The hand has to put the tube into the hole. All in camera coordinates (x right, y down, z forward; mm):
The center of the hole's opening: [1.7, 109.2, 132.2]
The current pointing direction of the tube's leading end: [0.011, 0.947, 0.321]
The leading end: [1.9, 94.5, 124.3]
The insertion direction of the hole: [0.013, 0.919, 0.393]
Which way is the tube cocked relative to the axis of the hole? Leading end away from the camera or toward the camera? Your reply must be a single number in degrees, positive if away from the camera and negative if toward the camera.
-4
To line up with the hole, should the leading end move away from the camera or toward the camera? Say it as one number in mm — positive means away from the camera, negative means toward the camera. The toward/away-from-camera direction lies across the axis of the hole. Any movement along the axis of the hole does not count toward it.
1.5
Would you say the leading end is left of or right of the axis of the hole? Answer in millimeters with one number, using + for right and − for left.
0.4
